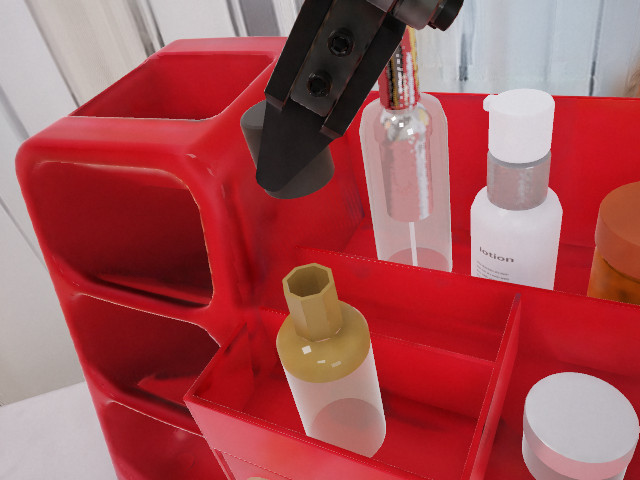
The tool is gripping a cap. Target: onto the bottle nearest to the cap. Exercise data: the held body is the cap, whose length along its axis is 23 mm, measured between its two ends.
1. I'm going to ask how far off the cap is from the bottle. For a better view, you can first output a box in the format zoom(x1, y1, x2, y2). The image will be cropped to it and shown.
zoom(170, 110, 410, 350)
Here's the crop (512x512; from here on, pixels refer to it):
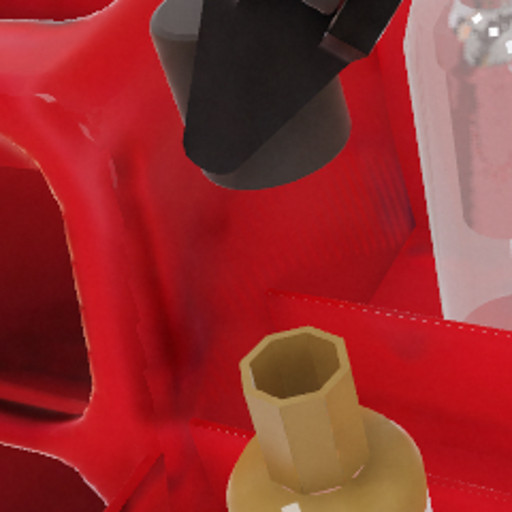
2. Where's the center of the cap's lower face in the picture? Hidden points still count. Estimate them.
[276, 148]
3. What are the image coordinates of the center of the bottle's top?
[294, 365]
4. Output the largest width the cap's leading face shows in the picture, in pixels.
157
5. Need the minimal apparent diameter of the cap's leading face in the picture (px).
77
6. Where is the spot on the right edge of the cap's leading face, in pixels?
[352, 124]
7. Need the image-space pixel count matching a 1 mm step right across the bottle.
6.6
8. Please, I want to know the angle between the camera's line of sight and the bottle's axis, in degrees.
48
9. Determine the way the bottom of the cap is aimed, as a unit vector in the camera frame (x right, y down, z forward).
[0.25, 0.77, 0.59]
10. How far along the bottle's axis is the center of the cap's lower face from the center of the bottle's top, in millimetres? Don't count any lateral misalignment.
32.5 mm
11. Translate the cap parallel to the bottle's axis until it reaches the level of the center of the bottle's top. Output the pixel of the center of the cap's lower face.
[318, 321]
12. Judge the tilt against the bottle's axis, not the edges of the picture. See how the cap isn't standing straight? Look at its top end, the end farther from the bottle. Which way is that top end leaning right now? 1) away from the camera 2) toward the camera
1
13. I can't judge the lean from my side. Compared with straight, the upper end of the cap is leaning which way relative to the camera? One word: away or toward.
away
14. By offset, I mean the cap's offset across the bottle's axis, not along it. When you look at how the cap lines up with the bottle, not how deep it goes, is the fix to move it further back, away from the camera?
No
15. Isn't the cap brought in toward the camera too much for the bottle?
No
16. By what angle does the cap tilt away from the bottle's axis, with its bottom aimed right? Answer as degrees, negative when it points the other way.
4
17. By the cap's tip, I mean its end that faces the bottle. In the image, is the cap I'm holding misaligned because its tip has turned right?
Yes
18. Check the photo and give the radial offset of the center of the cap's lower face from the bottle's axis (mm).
9.9
